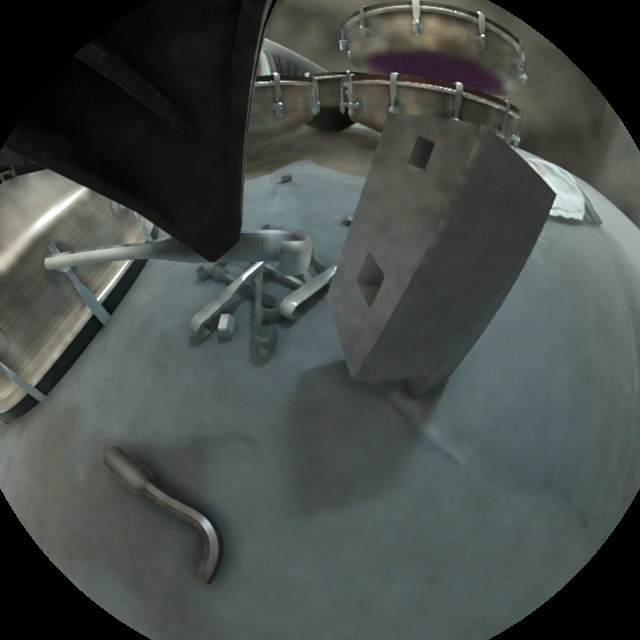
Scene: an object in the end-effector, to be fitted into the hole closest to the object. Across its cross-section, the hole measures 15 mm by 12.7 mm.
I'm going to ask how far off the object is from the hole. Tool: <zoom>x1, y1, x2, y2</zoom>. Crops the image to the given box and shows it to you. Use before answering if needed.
<zoom>90, 120, 400, 430</zoom>
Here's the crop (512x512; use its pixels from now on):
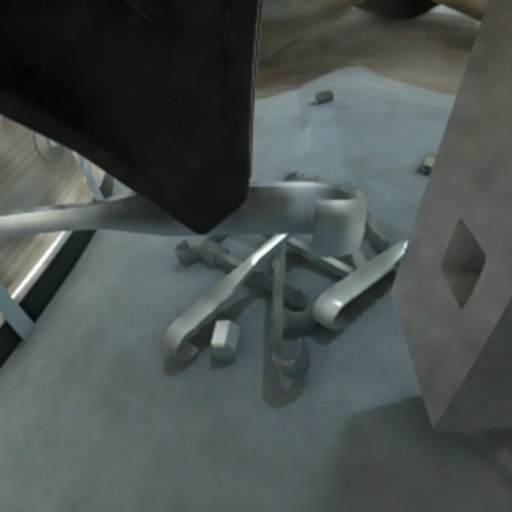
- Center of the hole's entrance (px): (461, 262)
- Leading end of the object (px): (363, 220)
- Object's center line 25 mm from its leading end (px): (225, 218)
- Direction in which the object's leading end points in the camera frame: [0.96, -0.02, 0.28]
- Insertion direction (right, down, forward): [0.95, 0.04, 0.30]
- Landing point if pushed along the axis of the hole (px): (456, 233)
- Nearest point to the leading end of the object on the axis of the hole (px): (365, 252)
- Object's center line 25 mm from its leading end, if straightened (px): (226, 209)

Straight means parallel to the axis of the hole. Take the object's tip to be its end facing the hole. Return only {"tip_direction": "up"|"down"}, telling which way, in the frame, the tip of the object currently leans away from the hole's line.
{"tip_direction": "up"}

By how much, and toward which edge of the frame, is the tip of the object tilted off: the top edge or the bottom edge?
4° toward the top edge

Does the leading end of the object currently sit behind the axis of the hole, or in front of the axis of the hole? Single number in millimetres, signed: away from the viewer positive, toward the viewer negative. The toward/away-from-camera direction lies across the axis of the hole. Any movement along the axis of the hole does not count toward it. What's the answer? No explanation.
3.8

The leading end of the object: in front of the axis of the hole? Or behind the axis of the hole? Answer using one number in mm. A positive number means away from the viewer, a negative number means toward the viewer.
3.8

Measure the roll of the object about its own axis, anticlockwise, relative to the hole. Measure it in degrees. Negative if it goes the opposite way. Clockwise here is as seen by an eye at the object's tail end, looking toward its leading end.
9
